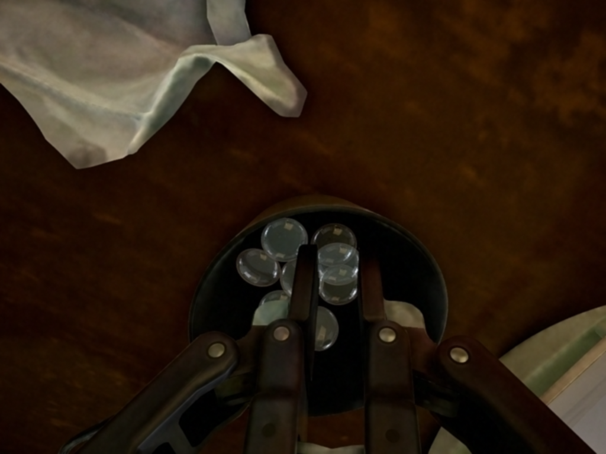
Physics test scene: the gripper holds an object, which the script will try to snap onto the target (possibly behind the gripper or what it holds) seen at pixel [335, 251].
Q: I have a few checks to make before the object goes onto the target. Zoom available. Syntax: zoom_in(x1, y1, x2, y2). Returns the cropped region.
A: zoom_in(300, 210, 400, 310)
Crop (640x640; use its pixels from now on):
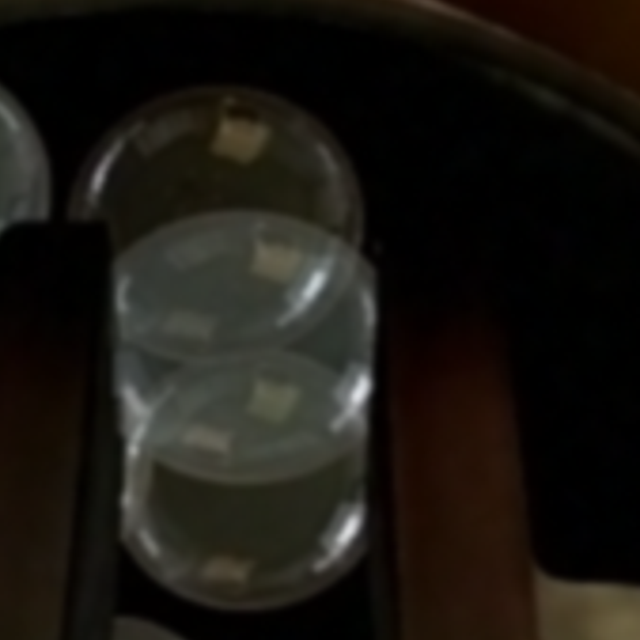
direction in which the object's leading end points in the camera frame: [0.09, -0.58, 0.81]
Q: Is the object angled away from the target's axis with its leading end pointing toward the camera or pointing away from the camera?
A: toward
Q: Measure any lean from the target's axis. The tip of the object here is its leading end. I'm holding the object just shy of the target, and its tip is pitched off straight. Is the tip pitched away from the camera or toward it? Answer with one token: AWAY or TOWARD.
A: TOWARD
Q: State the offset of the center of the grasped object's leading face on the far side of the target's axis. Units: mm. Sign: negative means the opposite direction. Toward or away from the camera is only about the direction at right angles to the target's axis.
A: 0.5
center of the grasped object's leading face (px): (243, 312)
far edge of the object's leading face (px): (276, 420)
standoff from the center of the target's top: 5.3 mm
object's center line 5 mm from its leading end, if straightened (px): (253, 351)
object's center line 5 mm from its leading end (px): (241, 366)
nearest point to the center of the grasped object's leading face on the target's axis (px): (235, 305)
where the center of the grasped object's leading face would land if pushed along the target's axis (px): (232, 272)
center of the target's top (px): (225, 266)
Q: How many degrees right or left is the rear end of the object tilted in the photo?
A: 10° left.
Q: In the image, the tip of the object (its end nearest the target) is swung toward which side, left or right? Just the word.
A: right
